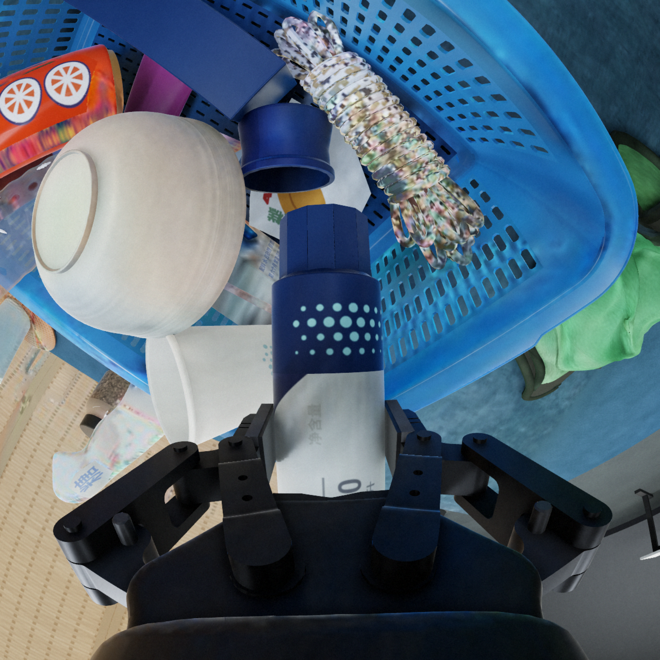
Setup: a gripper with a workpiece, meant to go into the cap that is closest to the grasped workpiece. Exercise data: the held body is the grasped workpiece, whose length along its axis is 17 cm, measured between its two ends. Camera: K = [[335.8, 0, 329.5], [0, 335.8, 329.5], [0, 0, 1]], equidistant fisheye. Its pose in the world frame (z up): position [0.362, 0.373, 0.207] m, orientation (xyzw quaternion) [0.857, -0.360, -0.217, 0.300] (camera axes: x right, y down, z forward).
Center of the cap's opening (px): (285,181)
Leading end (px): (324,222)
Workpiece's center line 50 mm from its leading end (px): (326,328)
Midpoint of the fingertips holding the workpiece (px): (329,425)
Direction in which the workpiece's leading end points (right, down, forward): [-0.03, -1.00, 0.09]
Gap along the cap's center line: 22.2 mm
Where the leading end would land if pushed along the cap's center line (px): (322,178)
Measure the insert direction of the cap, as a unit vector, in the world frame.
[0.55, 0.63, -0.55]
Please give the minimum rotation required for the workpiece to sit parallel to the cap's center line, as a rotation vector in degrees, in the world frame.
[9, -10, -2]
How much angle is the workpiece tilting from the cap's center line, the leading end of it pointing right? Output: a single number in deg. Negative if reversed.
1
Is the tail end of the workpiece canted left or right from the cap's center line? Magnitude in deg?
Left, 1 degree
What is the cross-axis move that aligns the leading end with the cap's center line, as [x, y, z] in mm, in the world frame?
[-12.6, 12.9, 2.2]
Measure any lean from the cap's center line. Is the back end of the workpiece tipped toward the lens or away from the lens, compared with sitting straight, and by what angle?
Toward the lens, 14°
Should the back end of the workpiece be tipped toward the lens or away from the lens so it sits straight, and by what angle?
Away from the lens, 14°
